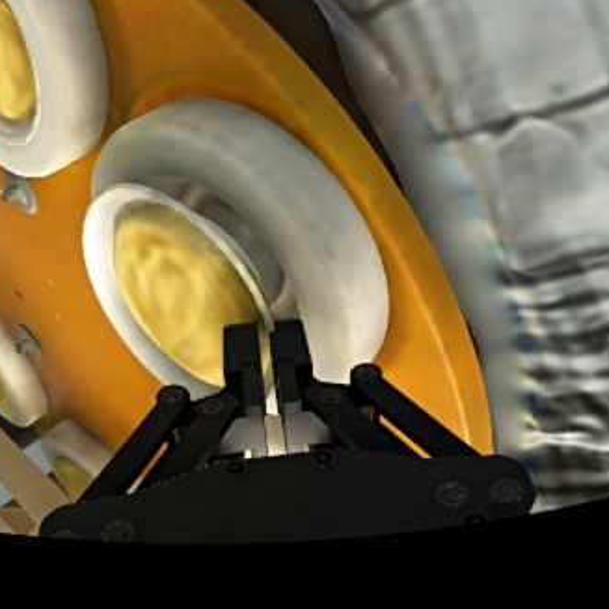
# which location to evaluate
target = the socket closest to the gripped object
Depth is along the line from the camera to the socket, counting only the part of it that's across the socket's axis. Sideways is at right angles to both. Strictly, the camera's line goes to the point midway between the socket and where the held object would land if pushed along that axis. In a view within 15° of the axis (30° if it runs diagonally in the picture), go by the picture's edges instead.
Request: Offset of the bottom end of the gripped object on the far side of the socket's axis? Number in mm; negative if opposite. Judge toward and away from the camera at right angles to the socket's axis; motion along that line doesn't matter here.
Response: -5
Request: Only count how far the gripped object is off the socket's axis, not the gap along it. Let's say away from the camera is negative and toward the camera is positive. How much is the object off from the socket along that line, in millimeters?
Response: +5 mm
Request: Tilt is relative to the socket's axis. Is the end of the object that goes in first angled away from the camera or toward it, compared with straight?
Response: away
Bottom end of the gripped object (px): (205, 281)
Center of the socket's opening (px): (205, 283)
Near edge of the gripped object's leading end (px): (247, 249)
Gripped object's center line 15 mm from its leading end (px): (169, 308)
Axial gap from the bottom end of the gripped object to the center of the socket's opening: 2 mm
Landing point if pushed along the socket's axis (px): (211, 277)
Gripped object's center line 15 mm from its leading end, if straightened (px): (168, 308)
